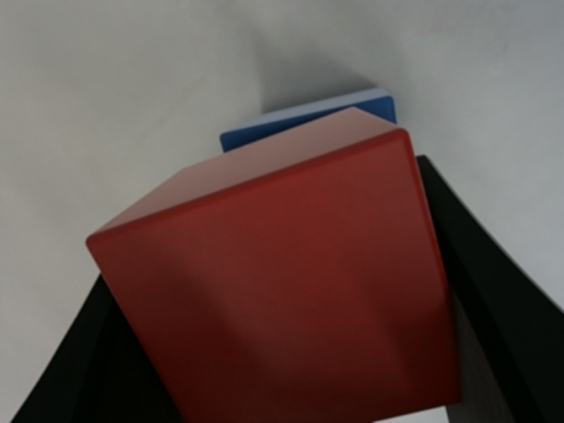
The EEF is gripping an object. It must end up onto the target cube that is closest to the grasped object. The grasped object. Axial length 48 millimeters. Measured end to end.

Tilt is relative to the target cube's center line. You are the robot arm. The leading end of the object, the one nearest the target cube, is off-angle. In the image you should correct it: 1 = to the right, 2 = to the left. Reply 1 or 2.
1

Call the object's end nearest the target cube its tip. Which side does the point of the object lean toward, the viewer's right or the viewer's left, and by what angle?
The viewer's left, 7°

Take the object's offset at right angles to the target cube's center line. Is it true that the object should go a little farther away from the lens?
No

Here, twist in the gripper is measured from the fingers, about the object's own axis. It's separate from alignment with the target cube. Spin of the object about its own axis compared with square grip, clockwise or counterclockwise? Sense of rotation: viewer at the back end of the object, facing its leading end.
Counterclockwise

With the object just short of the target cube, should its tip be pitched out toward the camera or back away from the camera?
Out toward the camera

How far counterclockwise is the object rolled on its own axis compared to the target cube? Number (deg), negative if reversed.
7

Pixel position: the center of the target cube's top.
(317, 200)

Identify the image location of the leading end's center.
(294, 218)

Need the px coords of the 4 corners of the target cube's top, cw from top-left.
(215, 134), (394, 94), (417, 265), (258, 283)

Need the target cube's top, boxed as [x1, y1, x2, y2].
[215, 94, 417, 283]

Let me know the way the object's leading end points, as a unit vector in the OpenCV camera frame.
[0.05, -0.32, 0.95]

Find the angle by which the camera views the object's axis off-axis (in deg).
20

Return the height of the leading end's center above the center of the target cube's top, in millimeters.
7.3

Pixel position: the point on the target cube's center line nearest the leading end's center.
(314, 209)

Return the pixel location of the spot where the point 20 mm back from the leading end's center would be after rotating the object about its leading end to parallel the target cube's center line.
(279, 250)

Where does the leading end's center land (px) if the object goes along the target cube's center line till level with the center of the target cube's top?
(298, 208)

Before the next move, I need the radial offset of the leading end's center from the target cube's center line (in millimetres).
6.3
